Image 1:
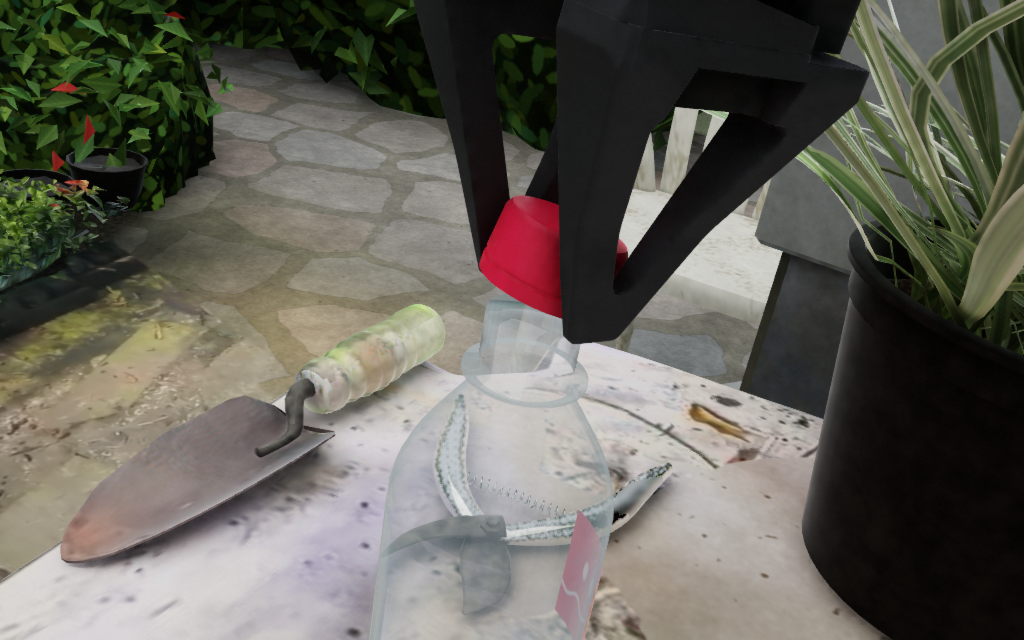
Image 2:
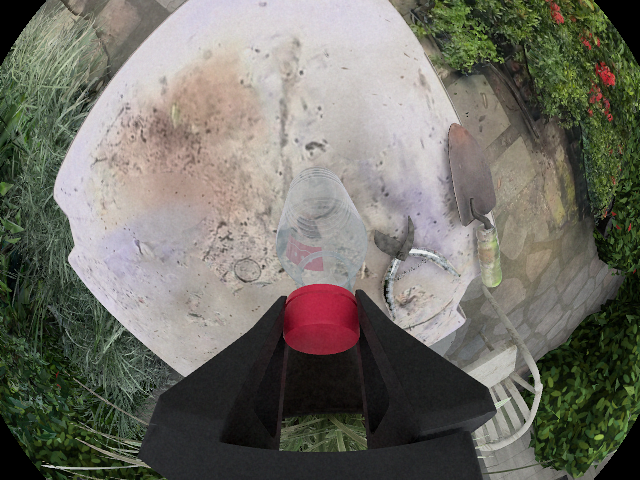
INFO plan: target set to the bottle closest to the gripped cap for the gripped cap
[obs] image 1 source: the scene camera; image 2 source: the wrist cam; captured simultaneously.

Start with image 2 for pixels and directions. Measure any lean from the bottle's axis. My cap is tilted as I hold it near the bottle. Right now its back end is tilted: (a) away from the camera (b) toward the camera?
a
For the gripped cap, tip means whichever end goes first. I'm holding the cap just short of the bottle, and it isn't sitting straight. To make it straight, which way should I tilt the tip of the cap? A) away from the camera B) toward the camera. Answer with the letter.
A
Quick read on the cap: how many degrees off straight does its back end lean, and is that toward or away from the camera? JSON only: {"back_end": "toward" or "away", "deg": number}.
{"back_end": "away", "deg": 15.0}
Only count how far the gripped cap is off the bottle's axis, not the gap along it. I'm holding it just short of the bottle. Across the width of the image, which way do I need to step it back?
To the right.
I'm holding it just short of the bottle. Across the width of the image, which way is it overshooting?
To the left.
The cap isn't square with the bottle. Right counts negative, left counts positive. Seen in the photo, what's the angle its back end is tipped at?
3.8°
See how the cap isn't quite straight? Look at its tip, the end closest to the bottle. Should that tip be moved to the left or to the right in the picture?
Left
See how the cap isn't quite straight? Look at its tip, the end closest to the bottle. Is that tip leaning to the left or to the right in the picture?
Right
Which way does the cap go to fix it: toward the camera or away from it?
Away from the camera, 2.9 mm.
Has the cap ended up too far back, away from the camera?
No
